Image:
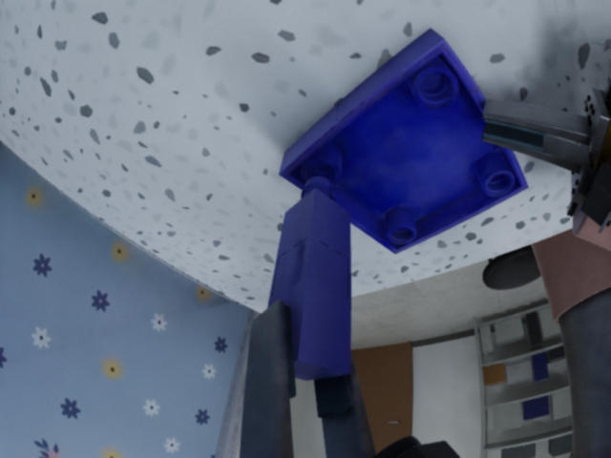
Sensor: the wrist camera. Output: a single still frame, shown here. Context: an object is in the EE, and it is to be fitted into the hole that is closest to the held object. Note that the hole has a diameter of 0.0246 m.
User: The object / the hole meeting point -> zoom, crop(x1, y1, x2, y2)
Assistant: crop(210, 80, 440, 310)
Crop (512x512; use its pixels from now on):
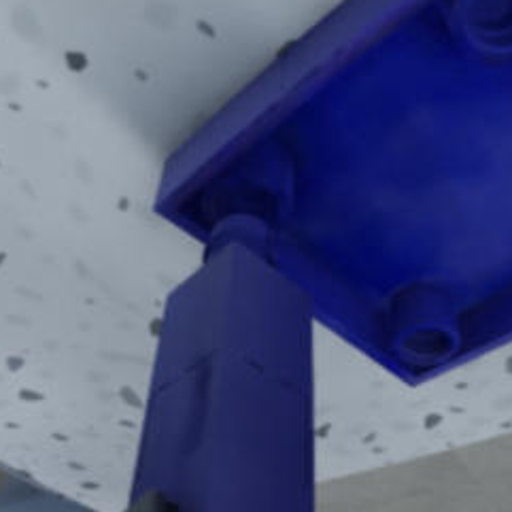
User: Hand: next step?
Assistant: Swing the object's rear end 4.3° away from the camera, pivoting on its leading end. Shift the object 13.5 mm away from the camera. Then guide it straight in.
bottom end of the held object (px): (243, 239)
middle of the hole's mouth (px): (246, 209)
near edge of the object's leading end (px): (246, 213)
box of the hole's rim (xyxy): [213, 183, 280, 234]
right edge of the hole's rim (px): (281, 213)
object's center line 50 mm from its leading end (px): (233, 361)
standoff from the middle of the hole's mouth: 29.3 mm
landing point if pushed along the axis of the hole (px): (249, 181)
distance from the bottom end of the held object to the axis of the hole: 13.5 mm
